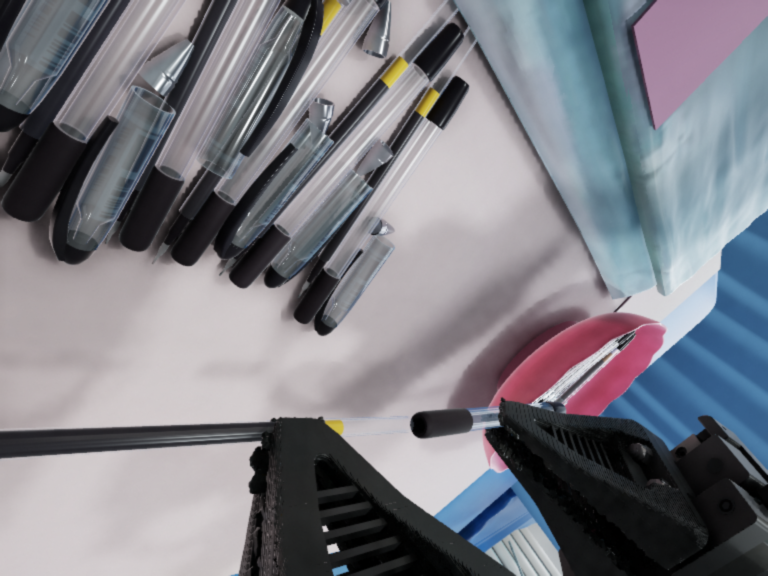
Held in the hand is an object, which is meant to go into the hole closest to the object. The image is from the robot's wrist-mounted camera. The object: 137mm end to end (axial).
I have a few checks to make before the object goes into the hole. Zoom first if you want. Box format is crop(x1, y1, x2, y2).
crop(330, 360, 430, 460)
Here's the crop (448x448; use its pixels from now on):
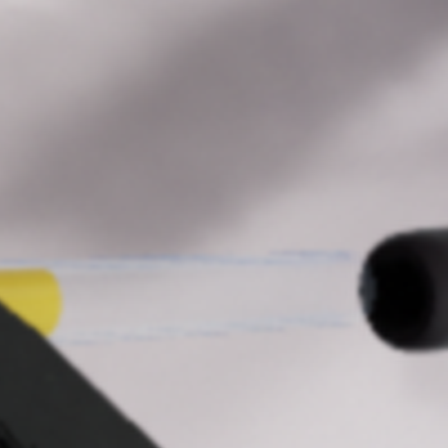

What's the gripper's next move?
Move the object 0.6 mm down in the image and 2.9 mm towards the camera. Then push it straight in.
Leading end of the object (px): (349,287)
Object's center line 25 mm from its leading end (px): (107,299)
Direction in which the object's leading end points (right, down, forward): [0.73, 0.18, 0.66]
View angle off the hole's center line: 42.1°
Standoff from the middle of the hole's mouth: 2.4 mm
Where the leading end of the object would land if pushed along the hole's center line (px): (369,286)
